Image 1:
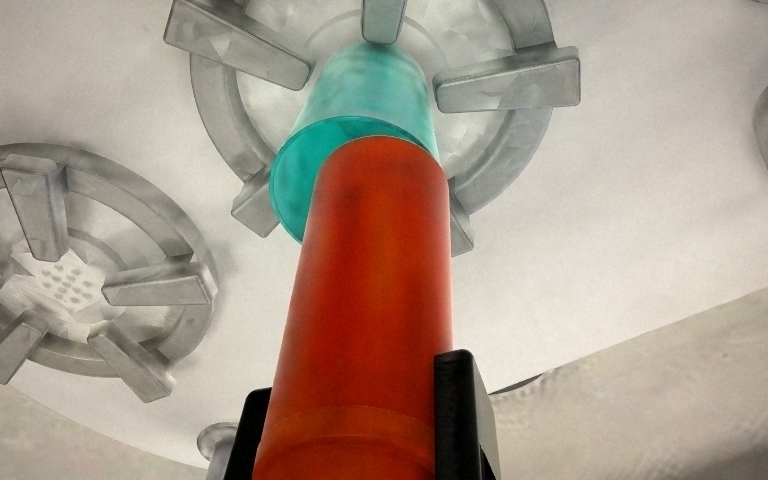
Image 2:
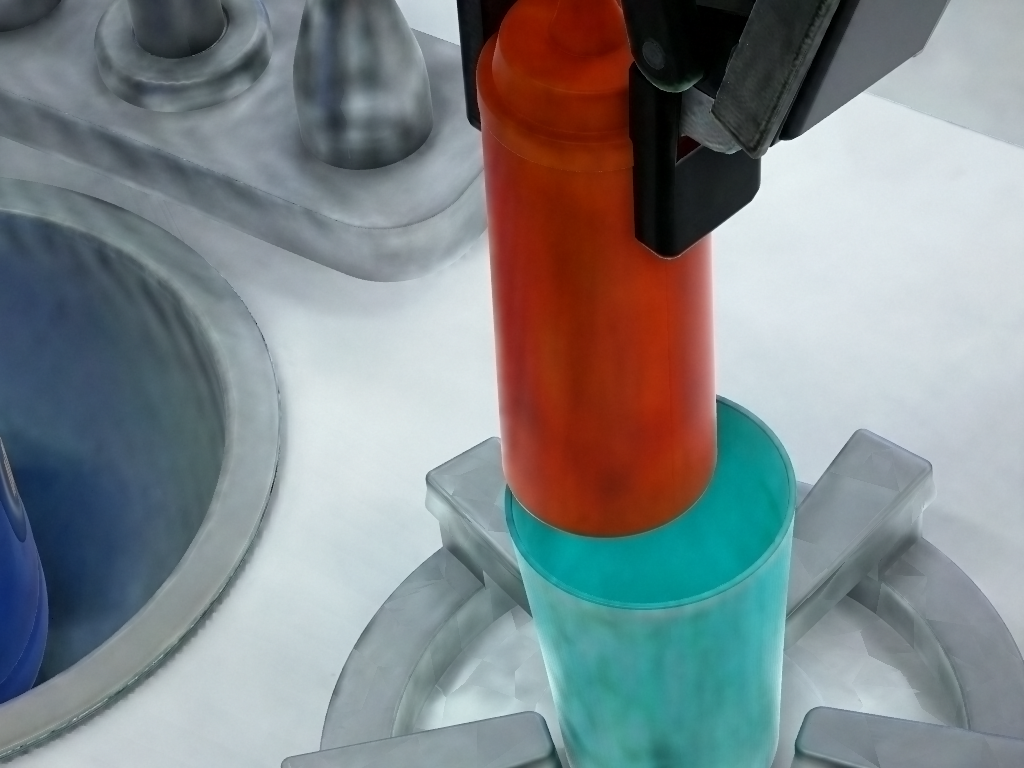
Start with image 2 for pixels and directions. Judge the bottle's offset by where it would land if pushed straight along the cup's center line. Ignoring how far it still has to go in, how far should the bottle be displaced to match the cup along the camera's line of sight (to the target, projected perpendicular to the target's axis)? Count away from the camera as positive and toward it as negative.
-5.2 mm

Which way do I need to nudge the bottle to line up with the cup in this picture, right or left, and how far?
Right, 6.2 mm
